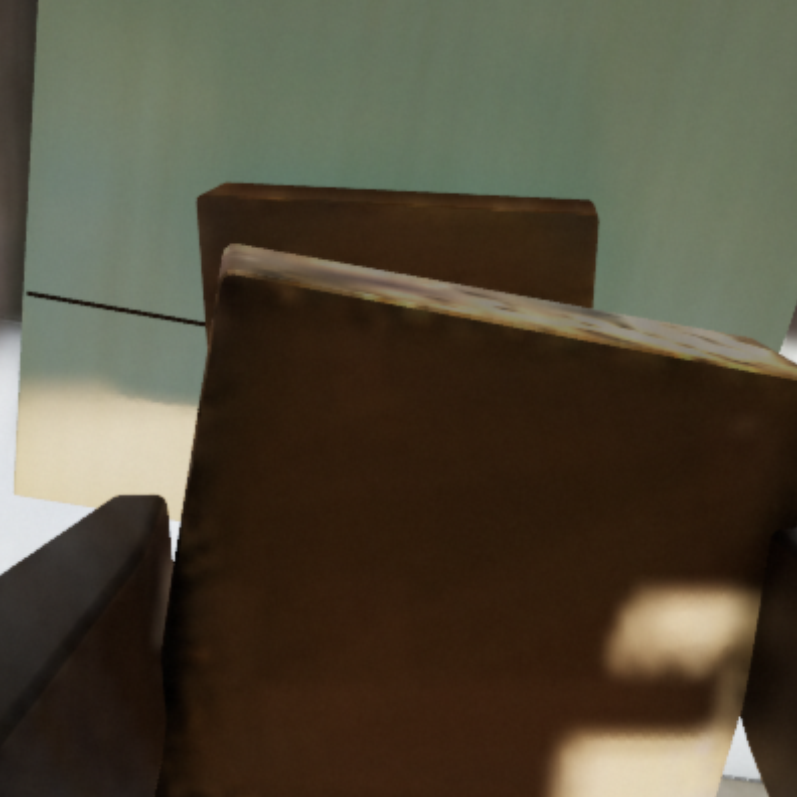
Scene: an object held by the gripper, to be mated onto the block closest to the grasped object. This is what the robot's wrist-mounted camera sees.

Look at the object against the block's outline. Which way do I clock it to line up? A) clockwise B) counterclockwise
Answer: B

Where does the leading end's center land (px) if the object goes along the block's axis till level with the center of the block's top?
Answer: [410, 336]

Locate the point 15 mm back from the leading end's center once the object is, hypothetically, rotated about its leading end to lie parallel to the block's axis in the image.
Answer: [461, 631]

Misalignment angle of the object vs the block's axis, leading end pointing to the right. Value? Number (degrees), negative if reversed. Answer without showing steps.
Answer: +1

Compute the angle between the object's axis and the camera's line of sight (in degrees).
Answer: 29°

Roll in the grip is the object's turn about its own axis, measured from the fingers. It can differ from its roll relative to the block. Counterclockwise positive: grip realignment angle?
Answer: +11°

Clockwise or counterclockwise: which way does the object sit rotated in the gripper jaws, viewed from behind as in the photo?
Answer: Clockwise

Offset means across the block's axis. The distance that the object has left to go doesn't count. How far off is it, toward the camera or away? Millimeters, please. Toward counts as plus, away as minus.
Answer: +6 mm

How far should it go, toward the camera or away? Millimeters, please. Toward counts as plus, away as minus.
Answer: -6 mm

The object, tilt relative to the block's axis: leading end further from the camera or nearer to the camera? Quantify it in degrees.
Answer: Further, 1°

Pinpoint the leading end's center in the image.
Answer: [445, 536]

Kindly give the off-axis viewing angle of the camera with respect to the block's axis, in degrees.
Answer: 23°
